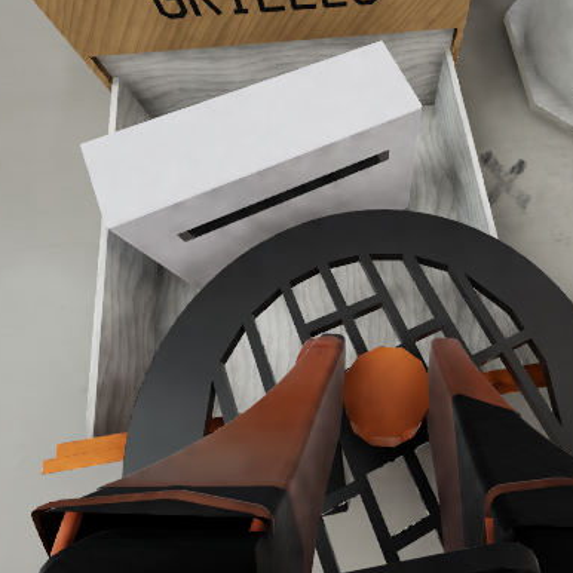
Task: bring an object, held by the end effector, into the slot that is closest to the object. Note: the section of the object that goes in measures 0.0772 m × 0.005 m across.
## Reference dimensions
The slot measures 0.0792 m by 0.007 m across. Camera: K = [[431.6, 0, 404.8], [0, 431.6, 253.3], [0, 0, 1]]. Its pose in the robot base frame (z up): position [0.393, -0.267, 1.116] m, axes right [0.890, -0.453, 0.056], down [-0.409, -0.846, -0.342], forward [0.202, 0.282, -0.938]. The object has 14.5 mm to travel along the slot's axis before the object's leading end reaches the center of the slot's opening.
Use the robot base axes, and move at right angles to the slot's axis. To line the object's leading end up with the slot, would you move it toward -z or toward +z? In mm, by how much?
+z, 1.1 mm
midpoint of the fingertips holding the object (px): (388, 365)
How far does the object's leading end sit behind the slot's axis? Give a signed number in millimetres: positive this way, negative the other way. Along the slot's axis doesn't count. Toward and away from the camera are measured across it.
1.1
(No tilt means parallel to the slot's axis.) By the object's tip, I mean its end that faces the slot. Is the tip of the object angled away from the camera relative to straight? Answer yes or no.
yes
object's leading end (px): (304, 226)
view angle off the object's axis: 54°
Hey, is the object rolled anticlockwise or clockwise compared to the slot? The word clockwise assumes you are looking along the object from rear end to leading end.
clockwise
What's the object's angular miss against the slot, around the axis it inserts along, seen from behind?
5 degrees clockwise
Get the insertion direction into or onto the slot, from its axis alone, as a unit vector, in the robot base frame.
[0.00, 1.00, 0.00]
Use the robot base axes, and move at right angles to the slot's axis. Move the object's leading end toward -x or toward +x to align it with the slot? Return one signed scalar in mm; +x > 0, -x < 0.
0.2
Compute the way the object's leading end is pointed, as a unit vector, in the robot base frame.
[0.01, 0.98, -0.18]
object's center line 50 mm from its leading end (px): (355, 337)
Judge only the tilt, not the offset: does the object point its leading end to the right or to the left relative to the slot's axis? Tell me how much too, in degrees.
right, 1°
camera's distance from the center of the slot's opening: 17.8 cm
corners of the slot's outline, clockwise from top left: (187, 230), (380, 153), (380, 162), (194, 238)
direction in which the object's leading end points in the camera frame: [-0.44, -0.78, 0.45]
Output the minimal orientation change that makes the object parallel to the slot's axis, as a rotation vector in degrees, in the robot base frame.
[10, 0, 1]
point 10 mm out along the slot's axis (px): (300, 215)
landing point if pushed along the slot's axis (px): (290, 195)
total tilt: 10°
